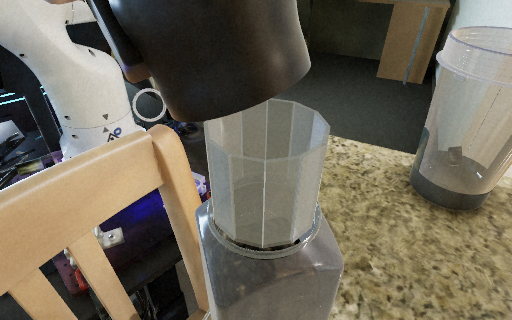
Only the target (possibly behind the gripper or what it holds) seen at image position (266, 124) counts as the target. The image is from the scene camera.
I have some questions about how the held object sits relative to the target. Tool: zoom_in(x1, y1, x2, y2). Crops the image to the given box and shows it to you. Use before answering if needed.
zoom_in(120, 0, 400, 280)
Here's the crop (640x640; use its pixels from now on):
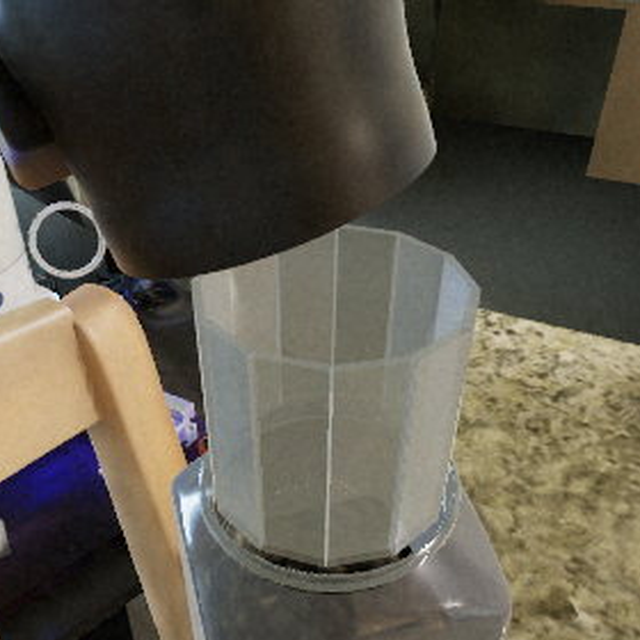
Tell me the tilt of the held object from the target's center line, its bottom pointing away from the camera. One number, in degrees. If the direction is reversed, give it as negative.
-6
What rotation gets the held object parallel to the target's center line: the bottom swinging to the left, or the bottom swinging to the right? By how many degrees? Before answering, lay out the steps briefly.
Bottom at (271, 195)
20 mm back along its center line: (215, 46)
If it were straight, that would be at (267, 39)
The difference has a component of 53.7 px to the left
At about 8.12 px/mm, that's 53.7 / 8.12 = 6.6 mm
Its top leans asin(6.6 / 20) = 19° that way, so its bottom points to the right
Answer: left, 19 degrees
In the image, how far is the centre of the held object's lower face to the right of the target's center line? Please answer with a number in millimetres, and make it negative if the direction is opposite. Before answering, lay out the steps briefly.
Bottom at (271, 195), target at (335, 285)
Gap along the axis ≈ 10.6 mm
Pushed straight on, it lands at (273, 263)
Its miss has a component of 61.4 px to the left
Scale that way ≈ 6.92 px/mm
Offset = 61.4 / 6.92 = 8.9 mm
Answer: -8.9
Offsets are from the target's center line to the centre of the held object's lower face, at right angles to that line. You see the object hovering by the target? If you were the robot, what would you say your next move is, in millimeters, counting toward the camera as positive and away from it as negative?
+6.4 mm
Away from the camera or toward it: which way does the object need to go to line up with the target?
toward
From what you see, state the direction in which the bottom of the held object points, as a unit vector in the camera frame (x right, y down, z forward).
[0.33, 0.81, 0.49]
